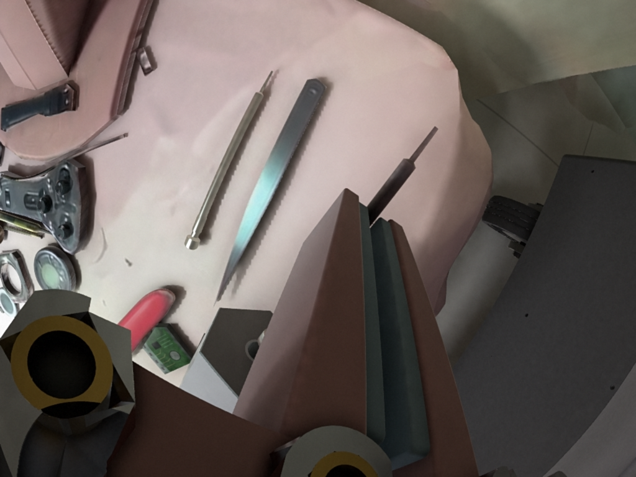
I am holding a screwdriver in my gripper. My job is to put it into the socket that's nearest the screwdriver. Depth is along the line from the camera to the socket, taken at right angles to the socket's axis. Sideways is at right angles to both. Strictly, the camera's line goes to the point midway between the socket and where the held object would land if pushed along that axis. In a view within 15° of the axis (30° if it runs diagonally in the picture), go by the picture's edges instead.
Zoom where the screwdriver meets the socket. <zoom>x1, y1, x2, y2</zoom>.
<zoom>210, 290, 310, 390</zoom>
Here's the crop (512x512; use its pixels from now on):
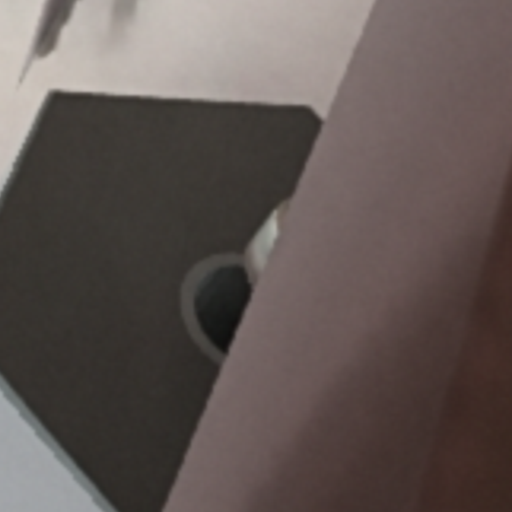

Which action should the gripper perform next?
Swing the screwdriver's tail end 10° toward the viewer, pivoting on its leading end. Then slide it straight in.

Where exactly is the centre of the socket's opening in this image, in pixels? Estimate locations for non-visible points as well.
(248, 315)

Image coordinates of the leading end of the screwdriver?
(281, 282)

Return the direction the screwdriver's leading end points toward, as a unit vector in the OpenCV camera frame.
[-0.57, 0.76, 0.32]

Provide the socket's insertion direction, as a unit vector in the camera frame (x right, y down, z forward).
[-0.52, 0.71, 0.48]

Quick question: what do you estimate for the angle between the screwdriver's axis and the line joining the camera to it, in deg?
50

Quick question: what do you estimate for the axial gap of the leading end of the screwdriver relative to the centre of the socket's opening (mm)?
5

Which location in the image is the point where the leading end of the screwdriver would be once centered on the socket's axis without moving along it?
(277, 280)

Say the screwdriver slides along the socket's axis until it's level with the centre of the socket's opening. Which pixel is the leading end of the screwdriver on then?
(253, 316)
